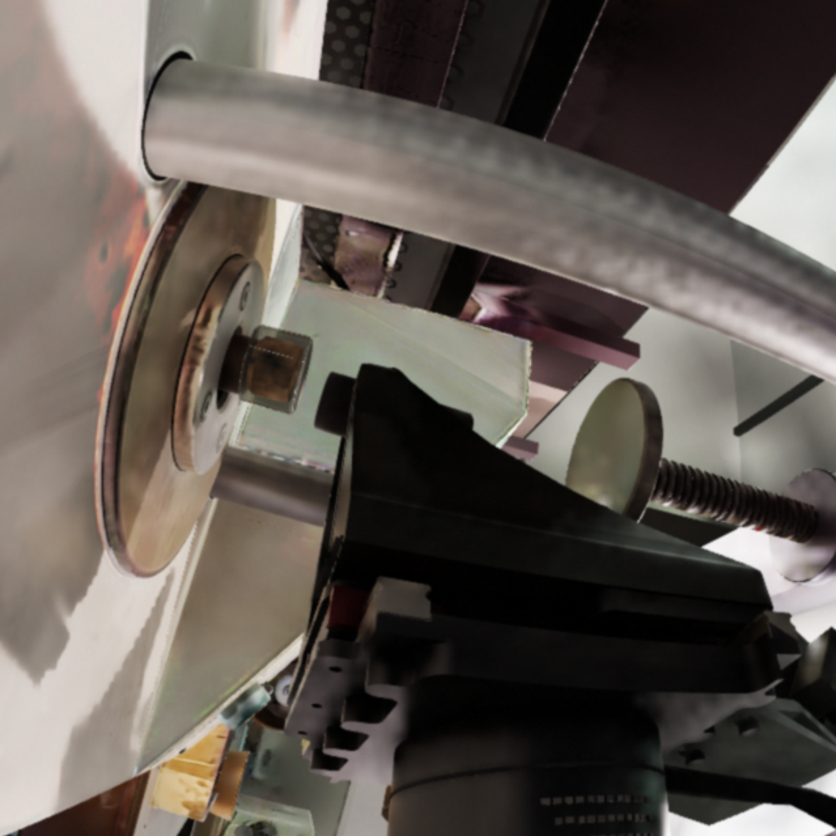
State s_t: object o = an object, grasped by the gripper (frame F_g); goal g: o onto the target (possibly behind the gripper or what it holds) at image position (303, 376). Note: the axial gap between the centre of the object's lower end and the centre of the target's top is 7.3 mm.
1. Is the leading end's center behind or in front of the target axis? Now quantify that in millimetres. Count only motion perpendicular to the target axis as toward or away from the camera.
Can't tell exactly from this view: probably between 16.0 mm in front and 4.0 mm behind. I'd look again from closer, or from another side.
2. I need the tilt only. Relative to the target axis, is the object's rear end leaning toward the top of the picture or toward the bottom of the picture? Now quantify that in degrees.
2° down
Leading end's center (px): (321, 399)
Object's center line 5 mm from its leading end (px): (337, 404)
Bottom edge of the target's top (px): (293, 415)
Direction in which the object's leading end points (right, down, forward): [-0.96, -0.29, 0.04]
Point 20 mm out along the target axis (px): (367, 393)
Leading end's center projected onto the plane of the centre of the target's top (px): (298, 393)
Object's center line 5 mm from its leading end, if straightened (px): (337, 403)
